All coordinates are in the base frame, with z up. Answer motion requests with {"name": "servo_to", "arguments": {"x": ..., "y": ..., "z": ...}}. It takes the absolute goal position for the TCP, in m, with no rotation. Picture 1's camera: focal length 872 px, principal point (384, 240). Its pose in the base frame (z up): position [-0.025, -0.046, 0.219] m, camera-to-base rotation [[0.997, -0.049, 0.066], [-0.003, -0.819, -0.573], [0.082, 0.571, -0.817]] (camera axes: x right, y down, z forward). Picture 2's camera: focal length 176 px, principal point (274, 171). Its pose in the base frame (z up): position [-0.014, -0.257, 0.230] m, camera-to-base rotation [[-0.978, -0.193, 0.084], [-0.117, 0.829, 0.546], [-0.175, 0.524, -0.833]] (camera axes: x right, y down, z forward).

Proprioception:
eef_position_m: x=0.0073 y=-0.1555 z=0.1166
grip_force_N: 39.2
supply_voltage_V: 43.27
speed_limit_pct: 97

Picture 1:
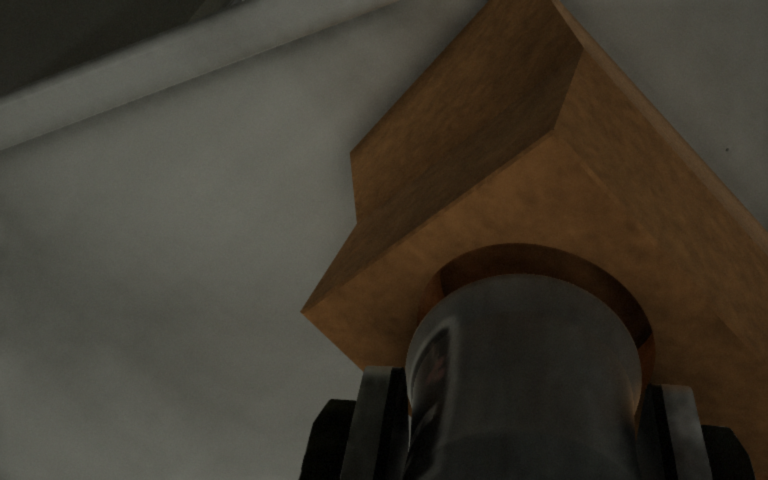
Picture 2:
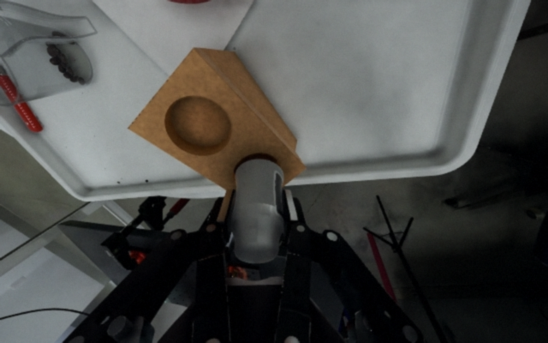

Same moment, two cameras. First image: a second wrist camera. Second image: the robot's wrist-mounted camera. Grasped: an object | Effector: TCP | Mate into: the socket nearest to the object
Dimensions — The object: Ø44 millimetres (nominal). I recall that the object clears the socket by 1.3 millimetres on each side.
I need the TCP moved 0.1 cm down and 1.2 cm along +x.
{"name": "servo_to", "arguments": {"x": 0.0193, "y": -0.1555, "z": 0.1156}}
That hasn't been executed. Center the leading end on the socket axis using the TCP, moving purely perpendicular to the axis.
{"name": "servo_to", "arguments": {"x": 0.0077, "y": -0.1532, "z": 0.1168}}
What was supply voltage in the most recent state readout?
43.27 V
